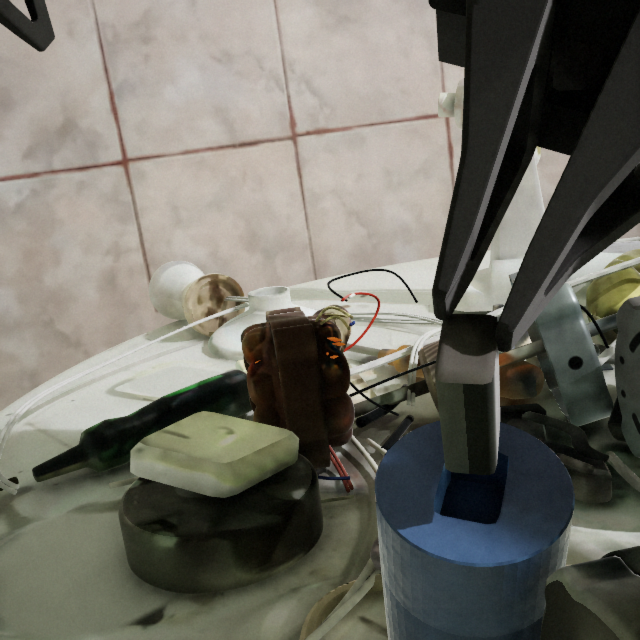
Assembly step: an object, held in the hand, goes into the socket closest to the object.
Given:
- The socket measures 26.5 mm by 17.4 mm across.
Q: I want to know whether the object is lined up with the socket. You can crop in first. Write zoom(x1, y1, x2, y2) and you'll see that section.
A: zoom(270, 270, 640, 640)
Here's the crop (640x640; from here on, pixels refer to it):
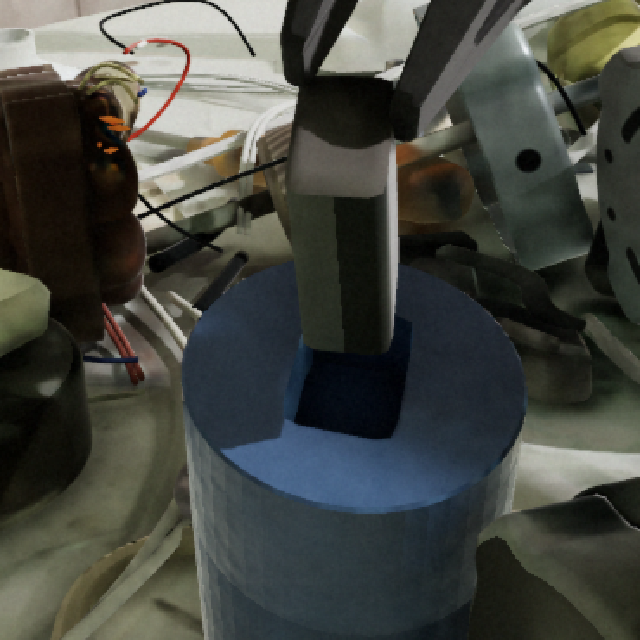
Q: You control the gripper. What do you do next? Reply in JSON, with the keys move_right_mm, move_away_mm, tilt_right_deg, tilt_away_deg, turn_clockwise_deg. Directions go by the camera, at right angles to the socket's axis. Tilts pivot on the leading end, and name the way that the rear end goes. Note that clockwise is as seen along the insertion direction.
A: {"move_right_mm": 0.1, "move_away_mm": 0.3, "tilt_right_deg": 3, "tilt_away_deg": 9, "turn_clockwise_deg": 5}
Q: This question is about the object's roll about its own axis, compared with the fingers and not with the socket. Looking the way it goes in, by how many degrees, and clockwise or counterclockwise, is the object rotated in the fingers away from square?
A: It's rotated 16.4° counterclockwise away from square.
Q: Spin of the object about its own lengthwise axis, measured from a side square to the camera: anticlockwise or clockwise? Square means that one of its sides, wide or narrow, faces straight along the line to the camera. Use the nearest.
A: clockwise
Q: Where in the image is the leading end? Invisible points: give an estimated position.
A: (351, 296)
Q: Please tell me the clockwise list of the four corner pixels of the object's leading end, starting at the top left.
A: (315, 237), (400, 242), (391, 361), (300, 353)
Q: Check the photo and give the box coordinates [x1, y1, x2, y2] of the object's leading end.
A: [300, 237, 400, 361]
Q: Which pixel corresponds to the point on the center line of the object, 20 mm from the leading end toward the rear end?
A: (345, 209)
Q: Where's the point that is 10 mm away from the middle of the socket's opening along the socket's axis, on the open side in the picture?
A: (351, 322)
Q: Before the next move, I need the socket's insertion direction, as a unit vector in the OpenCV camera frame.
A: [0.10, 0.82, 0.56]
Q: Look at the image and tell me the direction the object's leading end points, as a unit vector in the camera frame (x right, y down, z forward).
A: [0.18, 0.72, 0.67]
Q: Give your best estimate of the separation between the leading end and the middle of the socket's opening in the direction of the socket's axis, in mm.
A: 15.9 mm
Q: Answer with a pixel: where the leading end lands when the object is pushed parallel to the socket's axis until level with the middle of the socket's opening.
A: (349, 369)
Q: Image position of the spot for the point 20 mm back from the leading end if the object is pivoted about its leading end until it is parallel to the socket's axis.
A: (354, 193)
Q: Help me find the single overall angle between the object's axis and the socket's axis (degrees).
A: 10.0°
